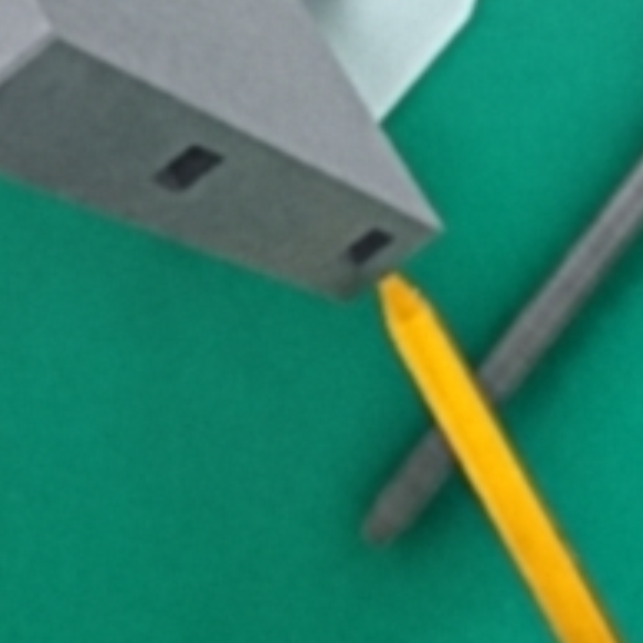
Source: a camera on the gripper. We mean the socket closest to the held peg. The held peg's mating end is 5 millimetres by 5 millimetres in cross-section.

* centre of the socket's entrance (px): (365,248)
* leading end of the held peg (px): (389,278)
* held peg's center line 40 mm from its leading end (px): (567,597)
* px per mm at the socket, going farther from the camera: 3.7
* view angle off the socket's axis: 65°
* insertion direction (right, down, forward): [-0.53, -0.75, 0.39]
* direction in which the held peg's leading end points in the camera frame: [-0.51, -0.80, 0.31]
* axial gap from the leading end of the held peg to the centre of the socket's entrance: 4.7 mm
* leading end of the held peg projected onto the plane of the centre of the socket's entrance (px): (369,245)
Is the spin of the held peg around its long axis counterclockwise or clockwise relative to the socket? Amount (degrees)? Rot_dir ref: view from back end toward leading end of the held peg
Unclear from this view: somewhere between 30° clockwise and 4° counterclockwise. I'd look again from closer, or from another side.
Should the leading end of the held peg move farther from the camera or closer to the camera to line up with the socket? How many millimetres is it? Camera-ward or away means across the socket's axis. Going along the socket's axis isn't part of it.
farther, 0.1 mm
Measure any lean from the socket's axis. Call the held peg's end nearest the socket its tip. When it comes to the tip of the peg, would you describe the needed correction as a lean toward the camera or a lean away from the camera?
Away
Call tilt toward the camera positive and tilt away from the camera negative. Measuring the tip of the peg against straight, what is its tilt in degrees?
+6°
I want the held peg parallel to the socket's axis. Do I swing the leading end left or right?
left
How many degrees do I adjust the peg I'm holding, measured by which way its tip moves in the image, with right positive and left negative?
-2°
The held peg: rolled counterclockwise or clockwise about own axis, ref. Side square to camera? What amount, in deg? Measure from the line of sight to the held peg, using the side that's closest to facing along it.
Unclear from this view: somewhere between 8° clockwise and 26° counterclockwise. A closer look or another angle would help.
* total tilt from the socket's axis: 6°
